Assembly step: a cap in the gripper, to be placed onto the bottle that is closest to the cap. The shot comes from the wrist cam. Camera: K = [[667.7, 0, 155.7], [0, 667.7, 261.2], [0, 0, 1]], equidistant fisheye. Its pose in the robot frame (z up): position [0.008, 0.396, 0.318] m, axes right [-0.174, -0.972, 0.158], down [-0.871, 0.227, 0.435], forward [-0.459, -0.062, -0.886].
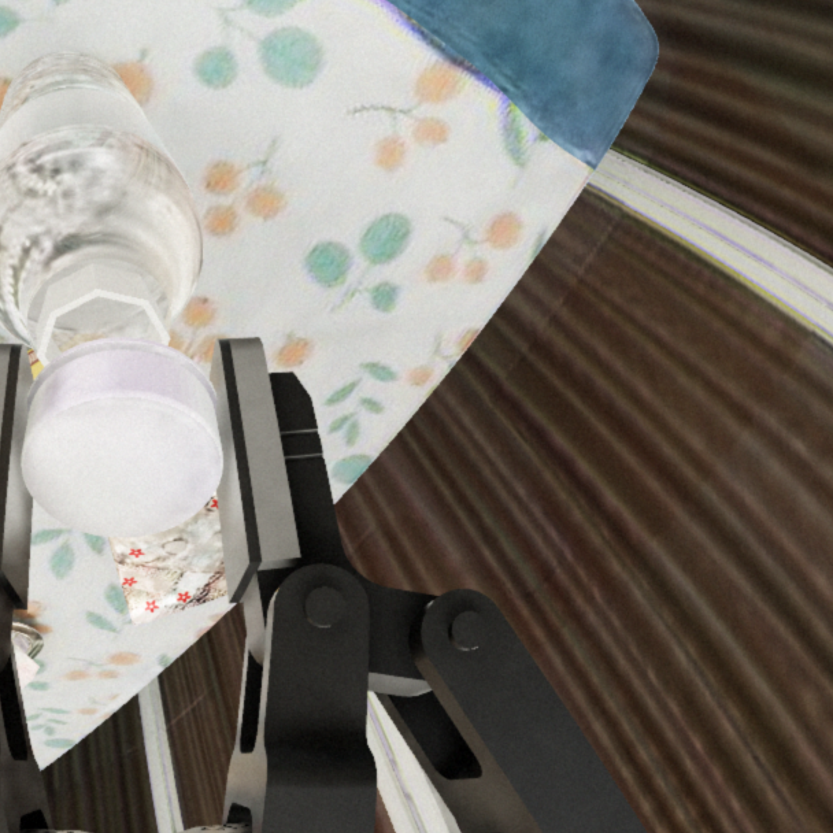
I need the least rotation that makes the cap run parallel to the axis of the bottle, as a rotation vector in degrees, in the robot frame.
[6, -1, 0]

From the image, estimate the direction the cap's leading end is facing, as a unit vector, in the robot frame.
[-0.02, -0.11, -0.99]

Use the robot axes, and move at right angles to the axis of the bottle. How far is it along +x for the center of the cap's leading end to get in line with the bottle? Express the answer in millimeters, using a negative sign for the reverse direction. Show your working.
Move right ≈ -1.0 mm, along [-0.07, -1.00, 0.00]
Move farther from the camera ≈ 1.4 mm, along [-1.00, 0.07, 0.00]
x: -1.0 × -0.07 + 1.4 × -1.0 = -1.3 mm
=> -1.3

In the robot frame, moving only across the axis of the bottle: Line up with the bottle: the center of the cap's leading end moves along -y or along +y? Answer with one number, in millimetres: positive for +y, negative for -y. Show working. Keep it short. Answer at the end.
Move right ≈ -1.0 mm, along [-0.07, -1.00, 0.00]
Move farther from the camera ≈ 1.4 mm, along [-1.00, 0.07, 0.00]
y: -1.0 × -1.0 + 1.4 × 0.07 = 1.1 mm
=> 1.1

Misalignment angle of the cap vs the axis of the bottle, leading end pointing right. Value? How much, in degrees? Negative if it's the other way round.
6

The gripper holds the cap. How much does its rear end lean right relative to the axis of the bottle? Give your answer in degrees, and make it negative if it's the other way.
-6

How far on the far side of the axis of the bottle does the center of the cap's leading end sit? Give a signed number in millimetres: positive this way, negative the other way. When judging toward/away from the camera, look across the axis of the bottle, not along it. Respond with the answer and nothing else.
-1.4

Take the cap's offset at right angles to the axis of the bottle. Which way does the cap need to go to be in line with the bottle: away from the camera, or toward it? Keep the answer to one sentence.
It needs to go away from the camera.
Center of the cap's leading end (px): (122, 417)
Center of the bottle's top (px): (103, 348)
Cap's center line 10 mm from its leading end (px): (122, 458)
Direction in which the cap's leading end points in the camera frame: [-0.05, -0.44, 0.90]
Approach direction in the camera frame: [-0.16, -0.44, 0.89]
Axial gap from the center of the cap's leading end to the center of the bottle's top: 23.1 mm
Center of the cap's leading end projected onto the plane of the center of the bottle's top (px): (108, 341)
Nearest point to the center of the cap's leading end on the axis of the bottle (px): (116, 424)
